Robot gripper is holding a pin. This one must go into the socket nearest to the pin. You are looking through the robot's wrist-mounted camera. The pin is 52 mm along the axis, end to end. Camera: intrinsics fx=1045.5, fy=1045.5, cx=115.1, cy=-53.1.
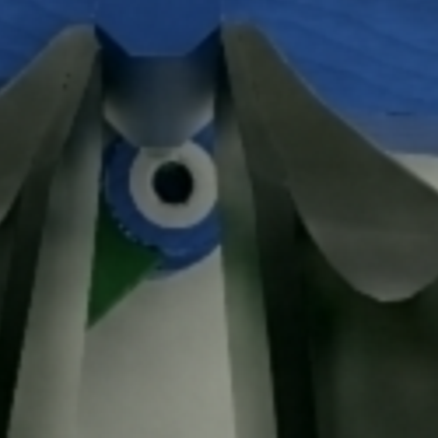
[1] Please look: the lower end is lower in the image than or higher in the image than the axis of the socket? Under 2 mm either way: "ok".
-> higher
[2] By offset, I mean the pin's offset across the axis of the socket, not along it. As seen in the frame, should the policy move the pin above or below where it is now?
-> Below
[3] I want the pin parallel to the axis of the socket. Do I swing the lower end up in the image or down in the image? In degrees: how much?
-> 10° up
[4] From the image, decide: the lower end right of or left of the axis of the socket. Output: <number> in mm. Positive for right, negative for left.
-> -4.6
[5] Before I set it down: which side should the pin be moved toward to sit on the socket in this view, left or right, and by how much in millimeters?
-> Right, 4.6 millimeters
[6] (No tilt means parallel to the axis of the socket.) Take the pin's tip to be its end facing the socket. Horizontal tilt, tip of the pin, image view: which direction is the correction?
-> Left
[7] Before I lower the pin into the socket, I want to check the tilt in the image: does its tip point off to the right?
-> Yes
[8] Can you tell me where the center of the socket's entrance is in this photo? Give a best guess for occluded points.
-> x=174, y=182
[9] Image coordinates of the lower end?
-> x=158, y=153
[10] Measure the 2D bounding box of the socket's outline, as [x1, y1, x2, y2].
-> [150, 157, 197, 206]
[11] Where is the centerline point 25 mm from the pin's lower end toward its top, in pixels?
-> x=158, y=91
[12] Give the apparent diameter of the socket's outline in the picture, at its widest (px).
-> 49
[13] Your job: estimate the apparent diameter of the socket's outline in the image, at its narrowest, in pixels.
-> 47
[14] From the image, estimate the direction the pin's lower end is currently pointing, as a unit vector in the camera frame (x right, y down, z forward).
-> [0.03, 0.54, 0.84]
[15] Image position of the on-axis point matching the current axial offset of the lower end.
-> x=185, y=170
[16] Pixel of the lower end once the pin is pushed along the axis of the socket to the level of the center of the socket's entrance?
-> x=148, y=166
